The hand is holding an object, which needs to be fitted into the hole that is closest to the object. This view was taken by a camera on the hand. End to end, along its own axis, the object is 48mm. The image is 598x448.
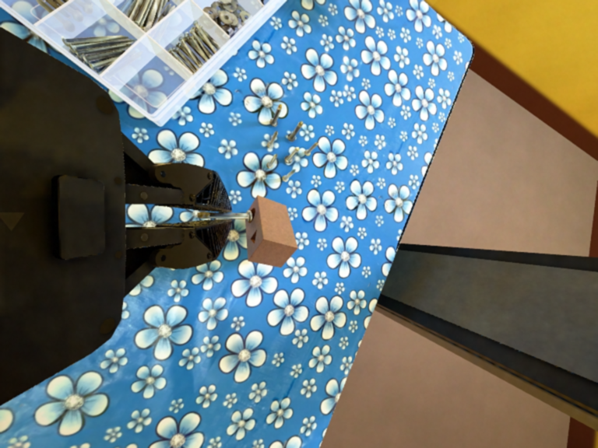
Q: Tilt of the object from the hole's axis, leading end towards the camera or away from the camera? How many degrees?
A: 3 degrees away

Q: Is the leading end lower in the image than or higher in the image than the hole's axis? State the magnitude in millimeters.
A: 1 mm lower
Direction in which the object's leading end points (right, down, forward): [0.83, 0.00, 0.55]
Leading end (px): (251, 216)
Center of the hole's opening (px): (251, 215)
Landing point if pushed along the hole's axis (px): (254, 217)
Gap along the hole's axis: 3 mm

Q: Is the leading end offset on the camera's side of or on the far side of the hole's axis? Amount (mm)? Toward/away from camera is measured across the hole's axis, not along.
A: Unclear from this view: somewhere between 10 mm to the camera's side and 3 mm to the far side. I'd look again from closer, or from another side.
